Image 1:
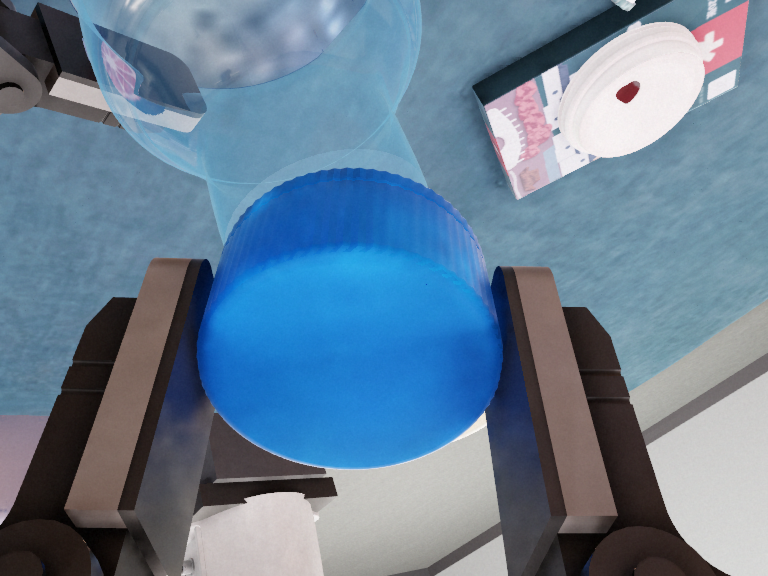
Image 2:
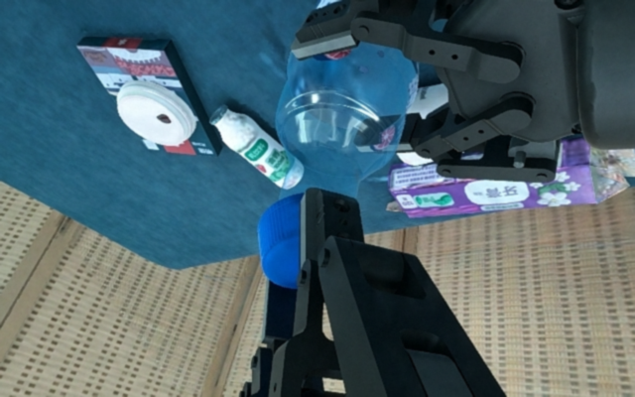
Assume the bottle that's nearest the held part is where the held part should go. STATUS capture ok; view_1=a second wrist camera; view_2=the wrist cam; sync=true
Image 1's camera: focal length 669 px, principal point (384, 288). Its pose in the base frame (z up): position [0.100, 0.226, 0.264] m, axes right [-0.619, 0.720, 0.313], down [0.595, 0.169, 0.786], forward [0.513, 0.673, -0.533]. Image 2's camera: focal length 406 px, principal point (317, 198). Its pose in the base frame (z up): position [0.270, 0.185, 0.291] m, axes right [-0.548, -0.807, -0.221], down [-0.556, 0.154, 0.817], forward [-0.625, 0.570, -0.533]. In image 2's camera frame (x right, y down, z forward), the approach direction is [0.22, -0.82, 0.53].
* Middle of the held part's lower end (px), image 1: (353, 285)
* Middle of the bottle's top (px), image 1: (331, 229)
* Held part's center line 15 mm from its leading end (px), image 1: (351, 351)
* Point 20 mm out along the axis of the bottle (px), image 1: (369, 332)
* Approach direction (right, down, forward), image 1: [-0.31, -0.79, 0.53]
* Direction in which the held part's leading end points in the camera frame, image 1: [-0.02, -0.60, 0.80]
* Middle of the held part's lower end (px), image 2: (304, 225)
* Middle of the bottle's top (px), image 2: (315, 207)
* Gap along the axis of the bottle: 10 mm
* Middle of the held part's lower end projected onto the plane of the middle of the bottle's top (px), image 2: (309, 206)
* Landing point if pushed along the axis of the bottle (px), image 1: (335, 237)

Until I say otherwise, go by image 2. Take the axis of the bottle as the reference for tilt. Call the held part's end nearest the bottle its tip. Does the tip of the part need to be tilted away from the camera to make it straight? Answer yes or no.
no

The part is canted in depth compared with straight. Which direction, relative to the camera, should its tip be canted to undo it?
Toward the camera

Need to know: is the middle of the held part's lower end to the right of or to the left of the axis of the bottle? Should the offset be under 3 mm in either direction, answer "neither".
neither
